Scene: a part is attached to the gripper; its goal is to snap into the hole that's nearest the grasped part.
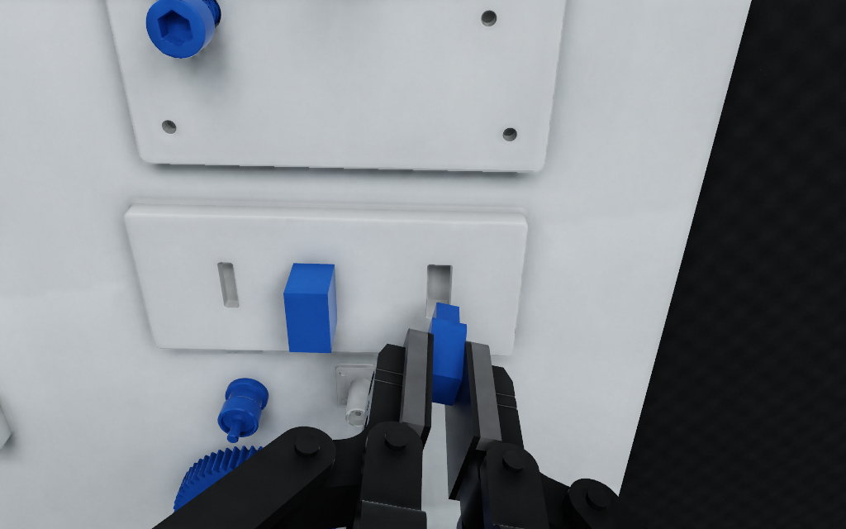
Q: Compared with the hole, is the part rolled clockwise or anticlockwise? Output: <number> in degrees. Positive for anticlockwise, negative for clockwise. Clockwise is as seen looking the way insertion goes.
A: -13.1

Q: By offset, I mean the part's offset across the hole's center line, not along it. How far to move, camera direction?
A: 5.0 mm toward the camera.

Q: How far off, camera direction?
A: 5.0 mm too far from the camera.

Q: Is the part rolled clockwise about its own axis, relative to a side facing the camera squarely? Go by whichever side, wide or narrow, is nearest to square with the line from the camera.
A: yes

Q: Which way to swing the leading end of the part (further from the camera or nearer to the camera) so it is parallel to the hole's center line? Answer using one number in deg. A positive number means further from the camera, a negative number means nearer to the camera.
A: 0.8
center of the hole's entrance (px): (439, 292)
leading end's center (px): (440, 328)
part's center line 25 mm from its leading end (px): (440, 388)
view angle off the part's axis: 38.2°
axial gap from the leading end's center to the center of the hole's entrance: 11.9 mm
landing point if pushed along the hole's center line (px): (439, 305)
